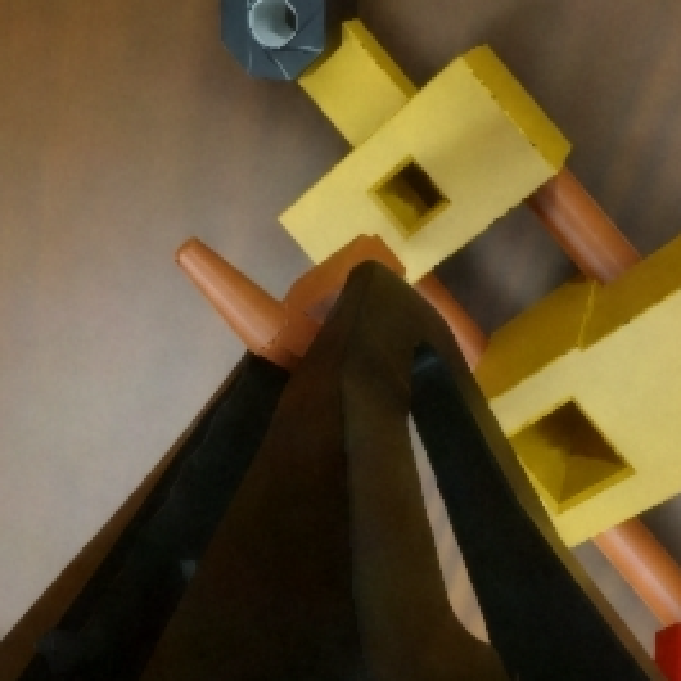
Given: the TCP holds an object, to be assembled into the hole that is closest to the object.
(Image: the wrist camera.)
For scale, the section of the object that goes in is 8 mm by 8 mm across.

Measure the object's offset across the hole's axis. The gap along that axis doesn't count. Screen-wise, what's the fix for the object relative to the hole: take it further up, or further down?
Take it further up on the screen.

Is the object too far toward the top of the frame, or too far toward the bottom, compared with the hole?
Too far toward the bottom

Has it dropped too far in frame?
Yes

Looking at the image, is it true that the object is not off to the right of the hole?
Yes

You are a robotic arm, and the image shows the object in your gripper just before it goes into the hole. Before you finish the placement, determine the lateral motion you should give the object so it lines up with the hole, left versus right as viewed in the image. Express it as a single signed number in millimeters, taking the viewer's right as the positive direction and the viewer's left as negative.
+3.2 mm

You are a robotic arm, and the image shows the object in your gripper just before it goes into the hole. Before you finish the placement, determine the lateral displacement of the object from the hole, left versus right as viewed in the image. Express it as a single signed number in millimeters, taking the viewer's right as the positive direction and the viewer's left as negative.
-3.2 mm
